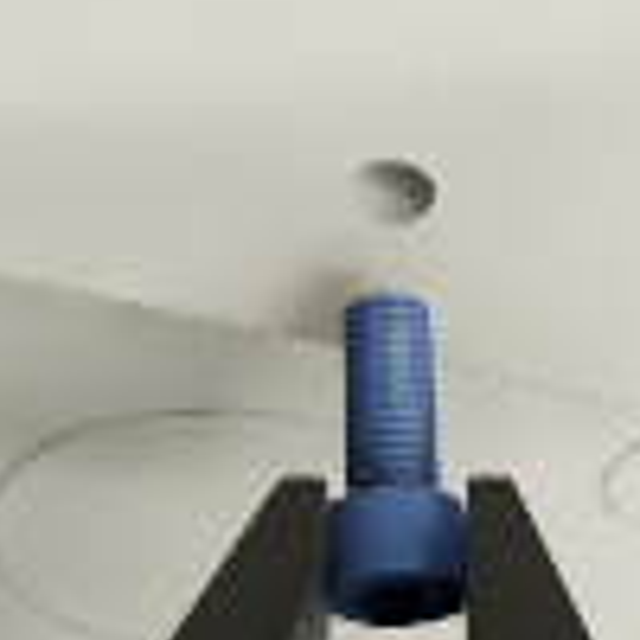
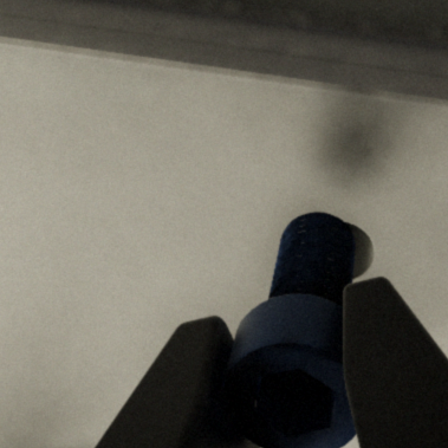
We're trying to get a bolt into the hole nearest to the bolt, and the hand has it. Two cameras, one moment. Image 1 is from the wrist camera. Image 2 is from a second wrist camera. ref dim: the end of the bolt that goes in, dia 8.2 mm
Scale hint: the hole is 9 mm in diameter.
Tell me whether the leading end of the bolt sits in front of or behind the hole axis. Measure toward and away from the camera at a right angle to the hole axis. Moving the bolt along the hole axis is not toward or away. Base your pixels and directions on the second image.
In front

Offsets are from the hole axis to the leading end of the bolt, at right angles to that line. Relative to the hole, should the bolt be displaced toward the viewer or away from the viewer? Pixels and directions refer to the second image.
Away from the viewer

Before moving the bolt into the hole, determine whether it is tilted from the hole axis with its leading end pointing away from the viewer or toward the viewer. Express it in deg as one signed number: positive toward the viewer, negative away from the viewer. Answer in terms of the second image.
-7

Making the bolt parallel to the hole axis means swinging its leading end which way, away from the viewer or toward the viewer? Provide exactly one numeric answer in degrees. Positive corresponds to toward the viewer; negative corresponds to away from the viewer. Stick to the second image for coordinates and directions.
+7

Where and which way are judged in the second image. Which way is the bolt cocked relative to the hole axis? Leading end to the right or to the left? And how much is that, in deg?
2 degrees right

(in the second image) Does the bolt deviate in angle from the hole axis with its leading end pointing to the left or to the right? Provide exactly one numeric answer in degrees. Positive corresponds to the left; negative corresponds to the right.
-2

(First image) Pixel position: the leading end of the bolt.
[386, 315]

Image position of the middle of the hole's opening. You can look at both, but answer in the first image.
[384, 196]

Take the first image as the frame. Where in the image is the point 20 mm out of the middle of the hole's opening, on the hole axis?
[394, 371]

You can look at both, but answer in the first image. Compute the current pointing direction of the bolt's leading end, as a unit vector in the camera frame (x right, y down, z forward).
[-0.02, -0.85, 0.53]

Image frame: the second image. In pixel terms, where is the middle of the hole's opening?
[335, 252]

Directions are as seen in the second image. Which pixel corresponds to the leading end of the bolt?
[318, 241]

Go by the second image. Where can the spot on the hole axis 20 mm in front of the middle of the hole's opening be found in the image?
[327, 368]

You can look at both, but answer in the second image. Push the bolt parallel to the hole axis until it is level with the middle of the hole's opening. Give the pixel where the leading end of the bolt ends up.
[322, 201]

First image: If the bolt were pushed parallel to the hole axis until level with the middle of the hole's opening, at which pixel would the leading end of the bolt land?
[383, 250]

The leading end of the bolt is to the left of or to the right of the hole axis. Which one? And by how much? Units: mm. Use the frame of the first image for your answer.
0.4 mm left

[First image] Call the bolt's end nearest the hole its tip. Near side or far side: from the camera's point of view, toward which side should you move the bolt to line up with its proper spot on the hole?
Near side
